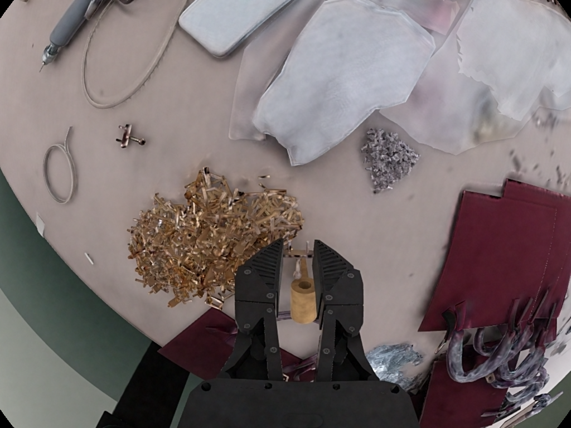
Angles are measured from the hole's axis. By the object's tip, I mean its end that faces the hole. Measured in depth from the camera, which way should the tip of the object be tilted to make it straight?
Toward the camera

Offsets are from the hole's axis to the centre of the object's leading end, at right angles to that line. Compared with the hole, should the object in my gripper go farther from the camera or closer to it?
It should go closer to the camera.

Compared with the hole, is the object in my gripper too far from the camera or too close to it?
It's too far from the camera.

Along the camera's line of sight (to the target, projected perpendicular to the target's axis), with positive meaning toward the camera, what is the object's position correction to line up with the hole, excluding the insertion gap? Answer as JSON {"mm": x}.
{"mm": 7.6}

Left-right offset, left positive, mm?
6.9 mm

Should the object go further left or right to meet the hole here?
right

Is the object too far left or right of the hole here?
left
